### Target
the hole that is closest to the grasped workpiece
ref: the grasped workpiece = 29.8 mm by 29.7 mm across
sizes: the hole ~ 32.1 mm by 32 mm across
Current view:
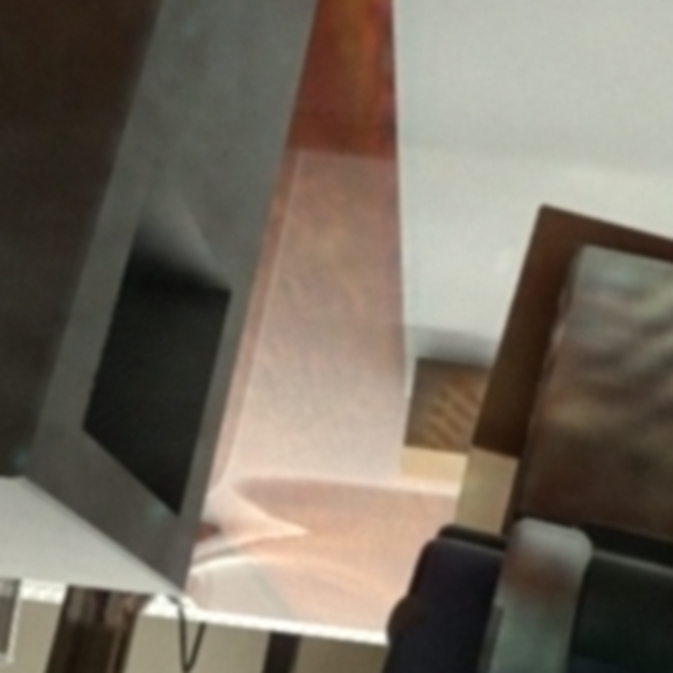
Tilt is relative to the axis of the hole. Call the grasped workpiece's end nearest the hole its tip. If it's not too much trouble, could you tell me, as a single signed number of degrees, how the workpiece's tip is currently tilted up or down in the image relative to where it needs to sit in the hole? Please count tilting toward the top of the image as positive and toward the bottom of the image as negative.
+10.4°
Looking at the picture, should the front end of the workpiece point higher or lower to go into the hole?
lower
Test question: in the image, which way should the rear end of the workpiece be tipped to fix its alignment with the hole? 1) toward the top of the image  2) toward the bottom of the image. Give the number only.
1
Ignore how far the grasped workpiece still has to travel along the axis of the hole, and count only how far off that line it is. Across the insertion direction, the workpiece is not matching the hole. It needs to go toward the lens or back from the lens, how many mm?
Toward the lens, 2 mm.
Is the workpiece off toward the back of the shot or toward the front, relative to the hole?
Toward the back
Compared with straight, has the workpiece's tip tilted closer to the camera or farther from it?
Closer to the camera.
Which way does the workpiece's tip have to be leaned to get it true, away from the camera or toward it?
Away
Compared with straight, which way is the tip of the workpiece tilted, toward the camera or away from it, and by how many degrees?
Toward the camera, 3.2°
